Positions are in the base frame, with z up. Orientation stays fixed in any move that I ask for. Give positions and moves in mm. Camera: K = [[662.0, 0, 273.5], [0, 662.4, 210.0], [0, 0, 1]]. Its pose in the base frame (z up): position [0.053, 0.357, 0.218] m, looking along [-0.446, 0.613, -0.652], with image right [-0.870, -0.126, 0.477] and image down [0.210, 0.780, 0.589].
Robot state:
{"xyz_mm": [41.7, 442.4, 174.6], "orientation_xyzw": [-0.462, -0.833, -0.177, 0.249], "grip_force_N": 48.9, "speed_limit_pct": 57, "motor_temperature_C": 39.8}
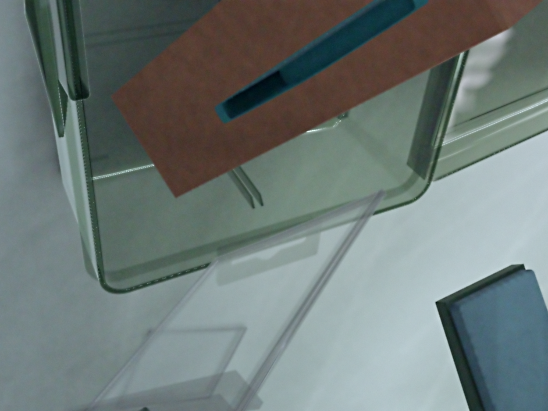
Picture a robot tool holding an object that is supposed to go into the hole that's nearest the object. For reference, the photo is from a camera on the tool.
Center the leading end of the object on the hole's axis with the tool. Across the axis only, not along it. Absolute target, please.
[46.5, 409.3, 168.6]
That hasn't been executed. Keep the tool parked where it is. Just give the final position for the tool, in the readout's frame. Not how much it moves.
[41.7, 442.4, 174.6]
